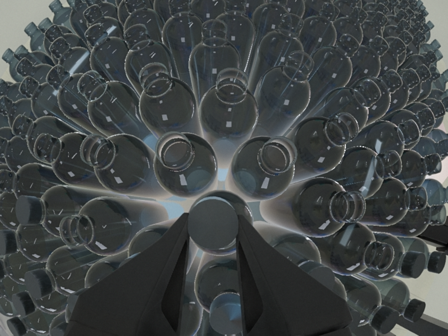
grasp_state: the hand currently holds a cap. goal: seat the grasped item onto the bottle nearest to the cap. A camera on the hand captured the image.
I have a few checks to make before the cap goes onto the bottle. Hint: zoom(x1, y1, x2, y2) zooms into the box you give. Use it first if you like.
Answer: zoom(150, 160, 260, 270)
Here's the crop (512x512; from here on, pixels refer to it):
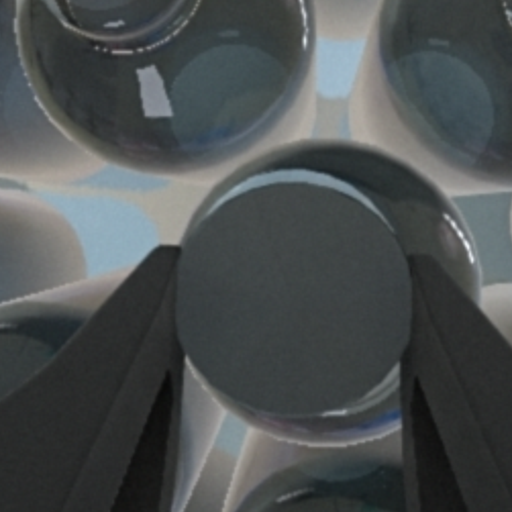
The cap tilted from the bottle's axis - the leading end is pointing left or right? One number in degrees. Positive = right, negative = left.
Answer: -1
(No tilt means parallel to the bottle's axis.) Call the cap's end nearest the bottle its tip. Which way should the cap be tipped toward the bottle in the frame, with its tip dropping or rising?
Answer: dropping
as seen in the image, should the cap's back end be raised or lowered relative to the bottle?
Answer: it should be raised.
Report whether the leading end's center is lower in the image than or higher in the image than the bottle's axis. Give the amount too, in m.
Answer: 0.0081 m higher
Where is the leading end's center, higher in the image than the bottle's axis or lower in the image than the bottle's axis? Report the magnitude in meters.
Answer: 0.0081 m higher
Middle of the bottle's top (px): (331, 331)
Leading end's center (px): (294, 275)
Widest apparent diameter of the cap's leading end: 213 px
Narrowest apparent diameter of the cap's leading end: 205 px
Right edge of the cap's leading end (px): (400, 274)
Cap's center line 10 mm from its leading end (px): (293, 291)
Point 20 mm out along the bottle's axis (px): (334, 354)
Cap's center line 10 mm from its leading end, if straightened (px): (292, 281)
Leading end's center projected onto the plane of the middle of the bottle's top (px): (295, 272)
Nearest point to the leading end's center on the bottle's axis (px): (331, 336)
